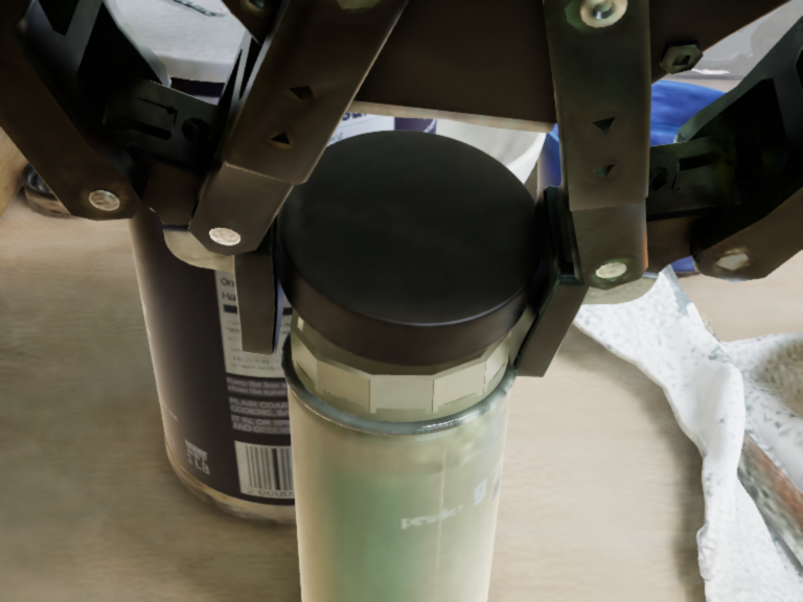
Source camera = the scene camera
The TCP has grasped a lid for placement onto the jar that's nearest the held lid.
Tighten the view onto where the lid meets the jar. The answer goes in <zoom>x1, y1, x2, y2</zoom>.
<zoom>230, 30, 690, 490</zoom>
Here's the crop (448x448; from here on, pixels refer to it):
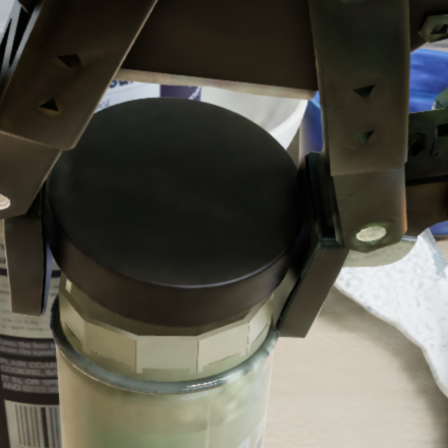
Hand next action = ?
Tilt the lid's top 5° to the left and 17° away from the viewer, pivoting on its leading end. Move the lid 0.10 cm to the left and 0.27 cm toward the viewer. Then guide it straight on.
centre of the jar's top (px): x=165, y=274
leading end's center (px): x=171, y=224
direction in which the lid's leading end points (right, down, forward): [-0.11, 0.62, 0.78]
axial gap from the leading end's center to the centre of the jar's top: 1.03 cm
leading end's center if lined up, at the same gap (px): x=166, y=231
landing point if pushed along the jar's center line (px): x=170, y=266
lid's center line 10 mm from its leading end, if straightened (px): x=172, y=180
